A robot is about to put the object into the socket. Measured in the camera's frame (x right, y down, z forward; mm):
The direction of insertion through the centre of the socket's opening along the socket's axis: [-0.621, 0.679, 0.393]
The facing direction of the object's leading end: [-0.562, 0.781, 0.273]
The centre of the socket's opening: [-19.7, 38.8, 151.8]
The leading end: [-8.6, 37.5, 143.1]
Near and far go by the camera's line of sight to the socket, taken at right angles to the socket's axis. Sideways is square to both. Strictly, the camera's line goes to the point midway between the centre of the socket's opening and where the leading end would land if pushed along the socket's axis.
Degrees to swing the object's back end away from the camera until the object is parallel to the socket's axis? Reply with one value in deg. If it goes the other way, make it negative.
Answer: -6.3
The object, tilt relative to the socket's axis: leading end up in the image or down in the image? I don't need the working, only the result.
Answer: Down
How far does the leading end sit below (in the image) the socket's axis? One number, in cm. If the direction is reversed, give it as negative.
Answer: 0.8
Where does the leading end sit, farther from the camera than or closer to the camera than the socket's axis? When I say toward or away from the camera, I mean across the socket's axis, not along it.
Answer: Closer
